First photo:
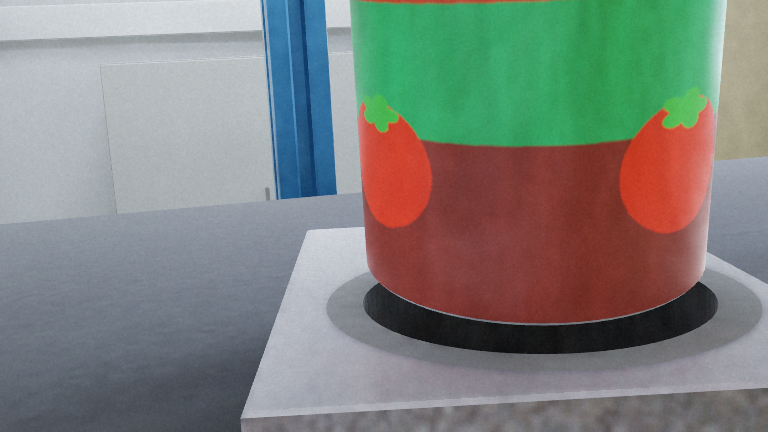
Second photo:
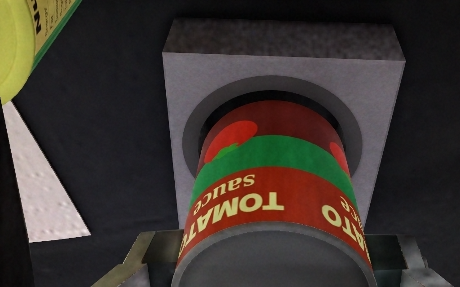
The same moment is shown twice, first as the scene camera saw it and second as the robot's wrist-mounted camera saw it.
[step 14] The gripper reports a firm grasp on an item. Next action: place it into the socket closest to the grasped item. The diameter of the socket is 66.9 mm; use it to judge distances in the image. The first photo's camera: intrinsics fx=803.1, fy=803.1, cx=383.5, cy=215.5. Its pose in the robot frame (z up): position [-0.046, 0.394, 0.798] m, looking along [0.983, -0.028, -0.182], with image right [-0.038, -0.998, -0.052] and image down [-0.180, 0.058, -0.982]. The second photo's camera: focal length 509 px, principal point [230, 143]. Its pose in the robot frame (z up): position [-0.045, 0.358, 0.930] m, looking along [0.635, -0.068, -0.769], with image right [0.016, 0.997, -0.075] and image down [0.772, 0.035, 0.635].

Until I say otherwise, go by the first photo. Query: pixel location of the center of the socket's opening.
[533, 293]

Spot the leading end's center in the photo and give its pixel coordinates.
[529, 251]

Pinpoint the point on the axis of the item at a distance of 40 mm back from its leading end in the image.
[530, 42]

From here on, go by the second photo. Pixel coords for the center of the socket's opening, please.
[270, 151]

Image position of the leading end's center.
[271, 164]

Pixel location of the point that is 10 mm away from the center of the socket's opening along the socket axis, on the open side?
[270, 166]

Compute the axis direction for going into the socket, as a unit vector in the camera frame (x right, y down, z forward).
[0.07, -0.63, 0.77]

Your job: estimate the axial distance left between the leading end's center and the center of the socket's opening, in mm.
8.4 mm

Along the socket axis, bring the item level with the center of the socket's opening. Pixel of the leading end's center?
[272, 151]

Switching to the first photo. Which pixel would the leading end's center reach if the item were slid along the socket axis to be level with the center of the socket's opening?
[530, 293]

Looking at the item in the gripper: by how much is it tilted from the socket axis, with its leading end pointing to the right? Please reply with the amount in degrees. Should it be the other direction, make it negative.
-1

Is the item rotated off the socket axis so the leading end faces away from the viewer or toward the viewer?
Away

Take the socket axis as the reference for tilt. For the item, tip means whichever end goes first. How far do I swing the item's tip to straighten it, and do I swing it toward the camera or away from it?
9°, toward the camera

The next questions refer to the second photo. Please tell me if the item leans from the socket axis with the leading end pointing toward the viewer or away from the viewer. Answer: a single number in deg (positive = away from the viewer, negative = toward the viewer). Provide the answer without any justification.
+9
